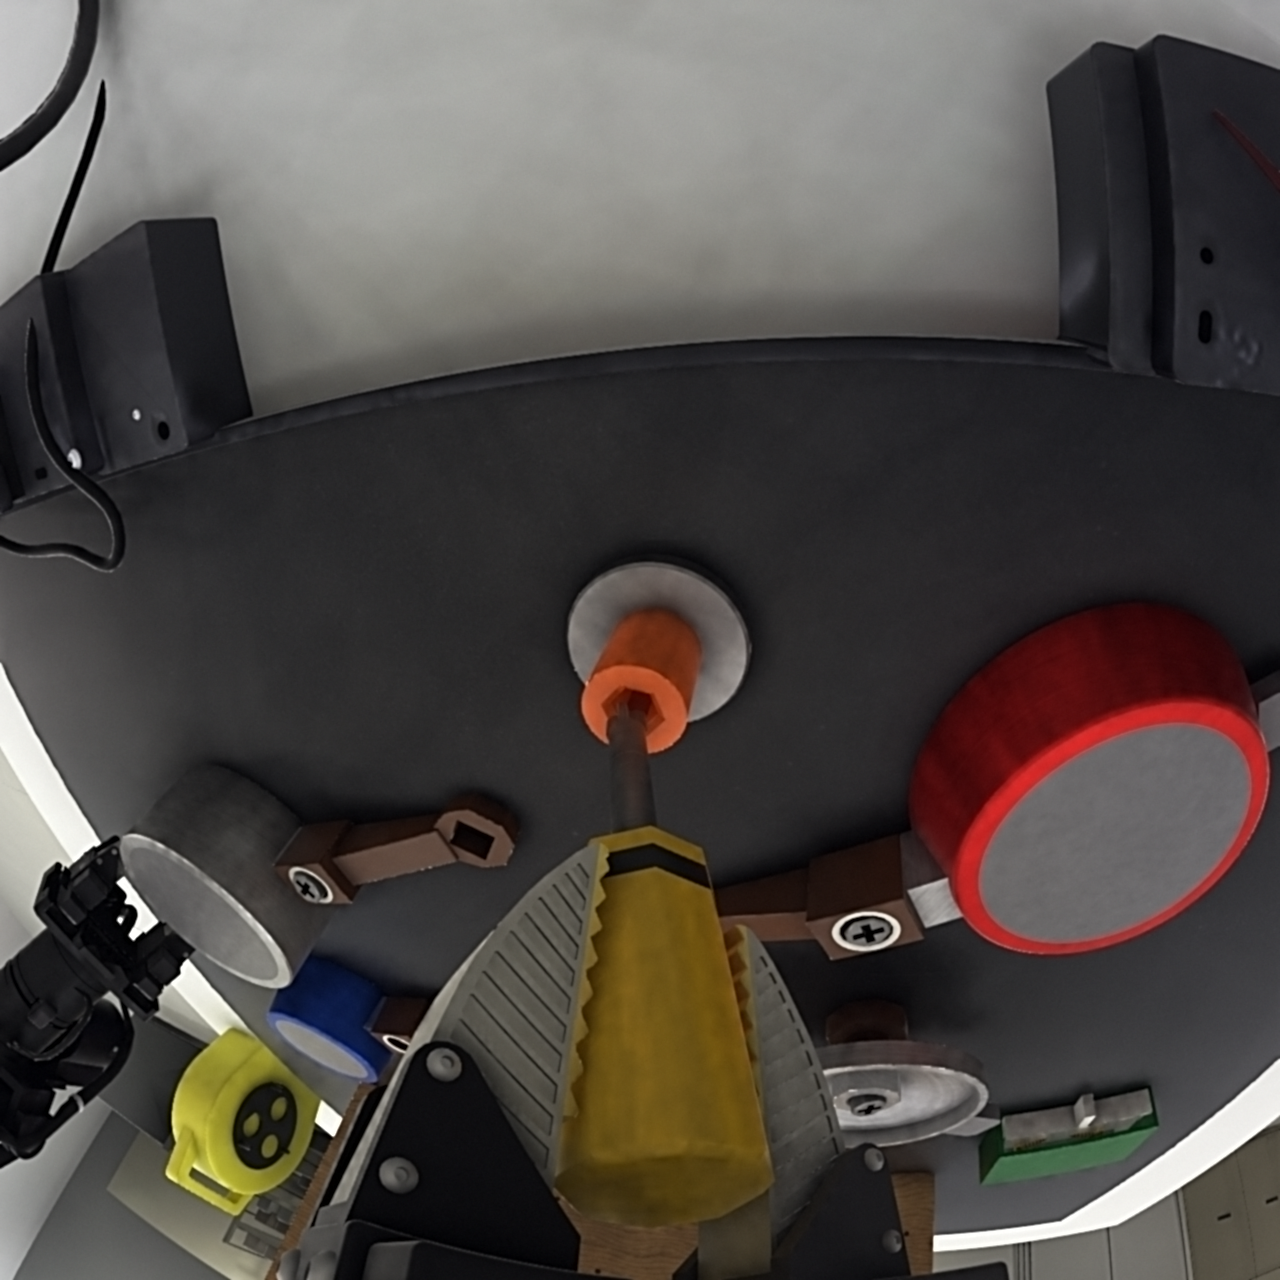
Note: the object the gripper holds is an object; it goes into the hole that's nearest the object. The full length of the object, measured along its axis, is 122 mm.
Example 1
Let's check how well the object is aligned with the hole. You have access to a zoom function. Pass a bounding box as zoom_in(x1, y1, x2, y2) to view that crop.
zoom_in(570, 660, 710, 800)
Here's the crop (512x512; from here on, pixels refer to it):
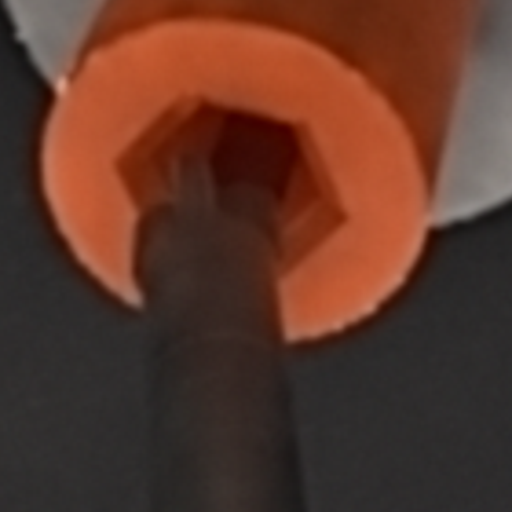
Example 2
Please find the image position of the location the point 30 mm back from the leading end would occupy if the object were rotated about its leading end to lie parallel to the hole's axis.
(93, 490)
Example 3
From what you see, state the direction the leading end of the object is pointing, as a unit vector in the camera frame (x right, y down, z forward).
[-0.05, -0.34, 0.94]
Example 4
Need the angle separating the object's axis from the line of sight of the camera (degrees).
27°
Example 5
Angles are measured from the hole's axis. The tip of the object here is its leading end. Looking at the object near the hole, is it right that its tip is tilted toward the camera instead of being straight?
No
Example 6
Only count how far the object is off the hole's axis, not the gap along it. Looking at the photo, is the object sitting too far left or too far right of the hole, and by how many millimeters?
Too far left, 1.4 mm
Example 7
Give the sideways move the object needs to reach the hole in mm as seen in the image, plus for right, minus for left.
+1.4 mm
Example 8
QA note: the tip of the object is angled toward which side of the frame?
Left
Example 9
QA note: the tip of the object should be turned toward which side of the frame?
Right
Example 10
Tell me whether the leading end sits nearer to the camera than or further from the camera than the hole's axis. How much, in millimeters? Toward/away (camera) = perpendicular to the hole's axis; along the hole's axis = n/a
Further, 0.5 mm
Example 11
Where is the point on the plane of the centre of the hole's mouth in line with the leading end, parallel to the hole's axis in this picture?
(209, 188)
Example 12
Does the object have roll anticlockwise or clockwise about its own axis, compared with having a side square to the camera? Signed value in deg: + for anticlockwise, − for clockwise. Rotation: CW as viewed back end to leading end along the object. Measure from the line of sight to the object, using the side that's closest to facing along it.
-34
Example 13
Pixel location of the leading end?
(203, 204)
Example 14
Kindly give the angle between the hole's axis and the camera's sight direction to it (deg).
38°
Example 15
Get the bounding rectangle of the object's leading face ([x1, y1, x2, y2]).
[129, 137, 277, 268]
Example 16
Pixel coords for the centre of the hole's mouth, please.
(230, 190)
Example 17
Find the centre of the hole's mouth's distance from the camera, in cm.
17.2 cm
